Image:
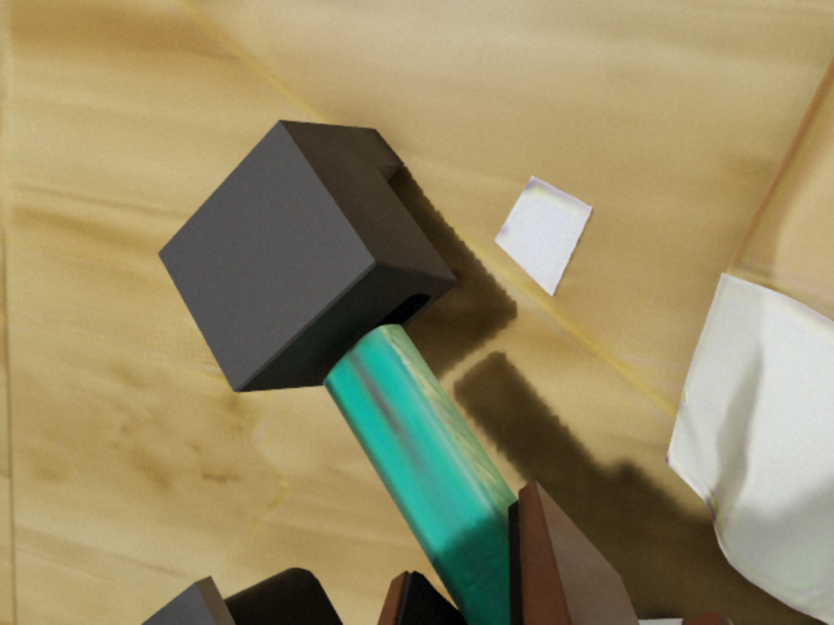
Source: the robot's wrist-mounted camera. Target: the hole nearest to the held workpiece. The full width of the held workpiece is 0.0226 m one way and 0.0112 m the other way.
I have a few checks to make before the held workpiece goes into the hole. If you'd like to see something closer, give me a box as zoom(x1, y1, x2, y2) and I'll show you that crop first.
zoom(20, 125, 520, 625)
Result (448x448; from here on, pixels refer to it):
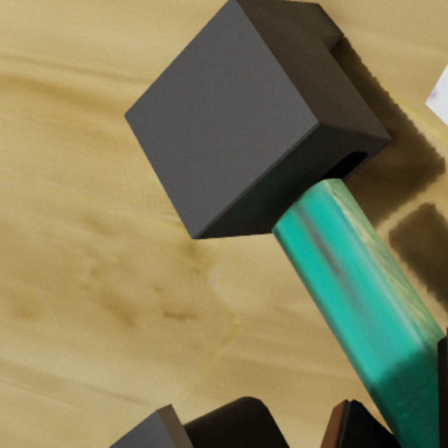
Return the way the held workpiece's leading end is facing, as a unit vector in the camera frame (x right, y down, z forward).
[-0.53, -0.78, 0.34]
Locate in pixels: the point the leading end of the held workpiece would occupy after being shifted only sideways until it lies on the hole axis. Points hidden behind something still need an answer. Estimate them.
x=338, y=187
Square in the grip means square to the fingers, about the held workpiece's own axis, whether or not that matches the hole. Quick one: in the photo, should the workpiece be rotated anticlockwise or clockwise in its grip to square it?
It should be rotated clockwise in its grip.
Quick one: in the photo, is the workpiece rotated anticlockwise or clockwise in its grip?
It's rotated anticlockwise in its grip.
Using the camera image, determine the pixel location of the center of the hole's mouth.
x=332, y=178
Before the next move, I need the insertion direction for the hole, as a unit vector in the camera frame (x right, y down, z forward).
[-0.54, -0.78, 0.32]
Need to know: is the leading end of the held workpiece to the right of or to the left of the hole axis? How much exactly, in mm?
left, 10 mm
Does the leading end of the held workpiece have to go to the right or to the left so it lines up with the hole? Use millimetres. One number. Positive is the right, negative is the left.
10
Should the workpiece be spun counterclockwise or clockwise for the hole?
Clockwise
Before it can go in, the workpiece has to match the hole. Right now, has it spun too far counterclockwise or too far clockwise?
counterclockwise
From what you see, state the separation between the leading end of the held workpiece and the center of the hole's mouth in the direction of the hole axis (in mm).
3 mm
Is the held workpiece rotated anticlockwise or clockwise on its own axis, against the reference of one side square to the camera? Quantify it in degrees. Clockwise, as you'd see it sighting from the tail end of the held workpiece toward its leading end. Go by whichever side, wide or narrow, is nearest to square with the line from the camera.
anticlockwise, 33°
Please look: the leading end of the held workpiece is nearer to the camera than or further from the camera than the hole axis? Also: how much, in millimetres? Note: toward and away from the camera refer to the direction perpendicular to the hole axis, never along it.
nearer, 7 mm
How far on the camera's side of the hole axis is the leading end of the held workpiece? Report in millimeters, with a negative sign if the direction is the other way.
7
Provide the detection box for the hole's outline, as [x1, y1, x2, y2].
[297, 151, 367, 203]
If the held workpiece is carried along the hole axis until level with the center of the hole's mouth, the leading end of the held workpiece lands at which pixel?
x=296, y=190
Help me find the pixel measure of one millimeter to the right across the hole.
3.6
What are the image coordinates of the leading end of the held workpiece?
x=302, y=200
